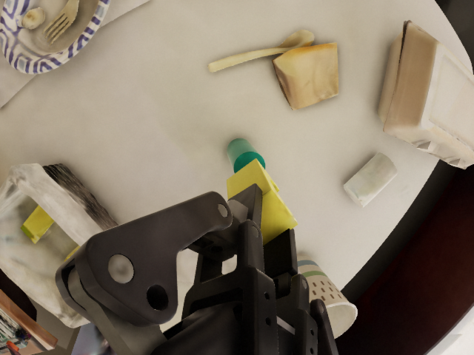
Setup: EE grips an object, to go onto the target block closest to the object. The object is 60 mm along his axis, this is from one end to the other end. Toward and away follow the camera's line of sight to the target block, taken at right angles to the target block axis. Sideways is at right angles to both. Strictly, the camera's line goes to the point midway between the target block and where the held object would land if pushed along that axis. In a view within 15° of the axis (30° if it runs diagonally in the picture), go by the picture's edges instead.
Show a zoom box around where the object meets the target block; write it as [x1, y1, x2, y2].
[200, 140, 330, 270]
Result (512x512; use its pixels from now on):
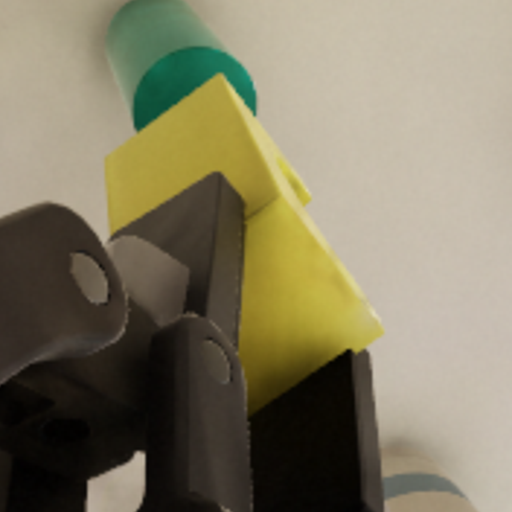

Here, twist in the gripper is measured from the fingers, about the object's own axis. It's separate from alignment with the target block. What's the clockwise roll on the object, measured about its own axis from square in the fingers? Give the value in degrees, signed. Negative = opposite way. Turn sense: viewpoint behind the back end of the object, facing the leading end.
1

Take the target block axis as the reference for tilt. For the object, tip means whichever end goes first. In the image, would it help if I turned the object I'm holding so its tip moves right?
No

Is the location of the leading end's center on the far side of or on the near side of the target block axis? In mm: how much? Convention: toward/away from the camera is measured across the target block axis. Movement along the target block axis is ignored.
Far side, 4.2 mm
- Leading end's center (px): (204, 169)
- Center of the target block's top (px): (196, 109)
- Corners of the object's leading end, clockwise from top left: (102, 159), (220, 71), (302, 179), (188, 260)
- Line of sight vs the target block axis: 21 degrees
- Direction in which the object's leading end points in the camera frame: [-0.07, -0.35, 0.93]
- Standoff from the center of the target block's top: 21.1 mm
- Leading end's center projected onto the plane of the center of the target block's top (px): (186, 135)
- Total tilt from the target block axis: 4 degrees
